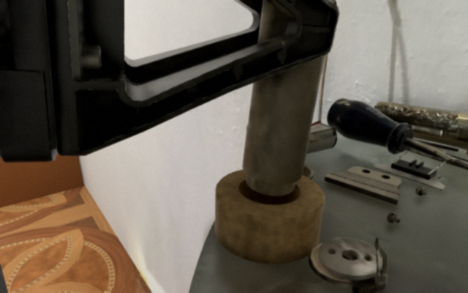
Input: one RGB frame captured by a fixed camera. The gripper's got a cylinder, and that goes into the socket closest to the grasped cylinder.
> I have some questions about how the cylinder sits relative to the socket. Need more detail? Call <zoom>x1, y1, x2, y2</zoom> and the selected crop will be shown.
<zoom>160, 40, 370, 250</zoom>
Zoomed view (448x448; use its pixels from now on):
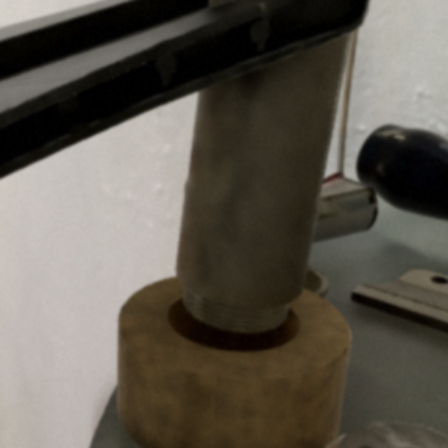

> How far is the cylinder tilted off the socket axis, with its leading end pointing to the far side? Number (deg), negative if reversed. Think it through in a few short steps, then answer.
If it were straight, the cylinder would be seen about 64° from end-on
It's seen about 62° from end-on
Its rear end leans 64 - 62 = 2° to the near side, so its leading end points to the far side
So: 2

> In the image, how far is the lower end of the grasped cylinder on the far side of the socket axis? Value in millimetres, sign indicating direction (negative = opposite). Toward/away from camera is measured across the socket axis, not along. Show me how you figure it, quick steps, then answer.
Leading end at (234, 306), socket at (233, 318)
Gap along the axis ≈ 1.3 mm
Pushed straight in, it lands at (233, 313)
Its miss has a component of 4.8 px to the far side
Scale that way ≈ 2.51 px/mm
Offset = 4.8 / 2.51 = 1.9 mm
So: 1.9

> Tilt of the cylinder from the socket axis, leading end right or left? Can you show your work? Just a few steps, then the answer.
Leading end at (234, 306)
30 mm back along its center line: (259, 148)
If it were straight, that would be at (246, 145)
The difference has a component of 13.5 px right
At about 6.02 px/mm, that's 13.5 / 6.02 = 2.2 mm
Its rear end leans asin(2.2 / 30) = 4° that way, so its leading end points left
So: left

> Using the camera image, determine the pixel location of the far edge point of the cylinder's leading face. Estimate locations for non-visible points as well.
(236, 283)

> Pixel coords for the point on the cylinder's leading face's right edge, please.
(286, 314)

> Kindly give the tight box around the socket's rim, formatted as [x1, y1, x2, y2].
[167, 289, 300, 351]

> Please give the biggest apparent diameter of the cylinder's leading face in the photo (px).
106 px

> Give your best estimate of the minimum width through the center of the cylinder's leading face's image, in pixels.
49 px

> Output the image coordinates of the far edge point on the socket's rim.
(235, 290)

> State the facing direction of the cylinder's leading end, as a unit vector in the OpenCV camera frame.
[-0.10, 0.92, 0.38]

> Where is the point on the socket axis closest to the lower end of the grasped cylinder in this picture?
(233, 311)
